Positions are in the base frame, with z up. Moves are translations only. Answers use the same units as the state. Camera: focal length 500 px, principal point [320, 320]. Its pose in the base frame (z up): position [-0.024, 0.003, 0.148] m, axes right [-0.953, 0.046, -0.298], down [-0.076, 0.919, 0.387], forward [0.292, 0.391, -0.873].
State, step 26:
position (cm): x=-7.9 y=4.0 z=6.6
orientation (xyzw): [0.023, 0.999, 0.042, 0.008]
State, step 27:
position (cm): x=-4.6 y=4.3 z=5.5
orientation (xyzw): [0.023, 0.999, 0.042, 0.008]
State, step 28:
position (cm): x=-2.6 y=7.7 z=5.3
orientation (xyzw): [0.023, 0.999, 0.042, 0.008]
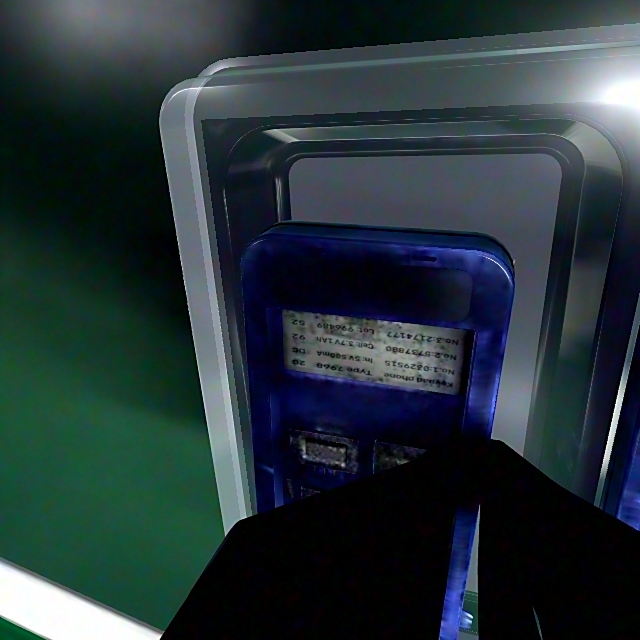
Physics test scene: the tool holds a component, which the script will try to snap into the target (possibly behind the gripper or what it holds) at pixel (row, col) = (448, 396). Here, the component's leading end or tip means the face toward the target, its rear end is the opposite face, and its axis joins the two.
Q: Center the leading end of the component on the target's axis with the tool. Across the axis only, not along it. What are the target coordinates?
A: x=-3.1 y=7.2 z=5.3

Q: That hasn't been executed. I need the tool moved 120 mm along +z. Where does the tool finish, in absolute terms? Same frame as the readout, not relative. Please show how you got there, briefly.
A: Now at x=-2.6 y=7.7 z=5.3
Move by x=0.0 y=0.0 z=12.0
x: -2.6 + 0.0 = -2.6
y: 7.7 + 0.0 = 7.7
z: 5.3 + 12.0 = 17.3
Answer: x=-2.6 y=7.7 z=17.3

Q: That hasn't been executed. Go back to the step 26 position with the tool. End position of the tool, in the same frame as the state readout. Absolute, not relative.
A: x=-7.9 y=4.0 z=6.6
